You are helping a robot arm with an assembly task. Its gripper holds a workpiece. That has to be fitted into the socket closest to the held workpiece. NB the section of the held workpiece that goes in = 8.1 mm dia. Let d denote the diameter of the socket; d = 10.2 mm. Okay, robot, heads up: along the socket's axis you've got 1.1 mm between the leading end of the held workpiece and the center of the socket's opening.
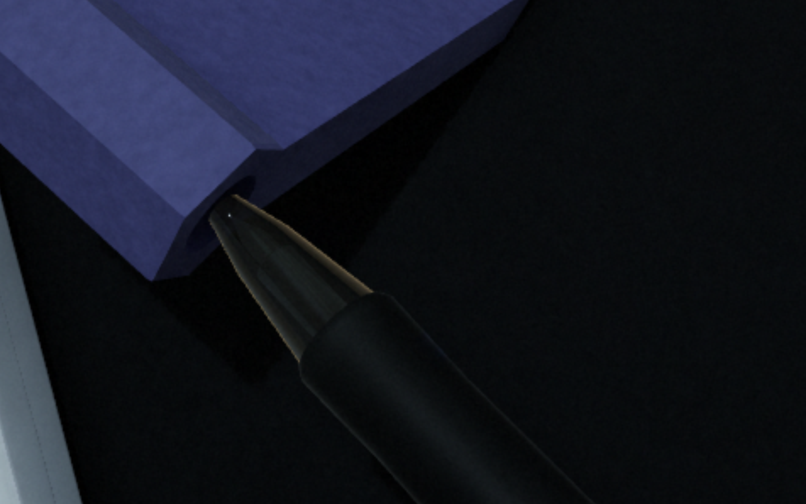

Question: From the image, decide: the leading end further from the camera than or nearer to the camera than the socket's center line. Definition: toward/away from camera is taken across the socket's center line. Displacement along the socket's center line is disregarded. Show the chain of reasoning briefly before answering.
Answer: Leading end at (223, 208), socket at (220, 214)
Gap along the axis ≈ 1.1 mm
Pushed straight in, it lands at (215, 201)
Its miss has a component of 12.5 px nearer to the camera
Scale that way ≈ 2.58 px/mm
Offset = 12.5 / 2.58 = 4.8 mm
Answer: nearer

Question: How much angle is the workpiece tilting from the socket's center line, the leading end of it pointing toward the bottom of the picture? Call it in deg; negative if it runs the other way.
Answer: -4

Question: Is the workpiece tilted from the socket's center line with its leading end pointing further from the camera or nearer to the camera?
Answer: further
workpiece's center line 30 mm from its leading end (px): (441, 433)
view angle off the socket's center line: 76°
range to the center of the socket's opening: 17.7 cm
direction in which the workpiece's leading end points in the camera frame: [-0.61, -0.65, 0.45]
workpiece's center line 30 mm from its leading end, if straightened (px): (463, 422)
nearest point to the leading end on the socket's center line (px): (228, 221)
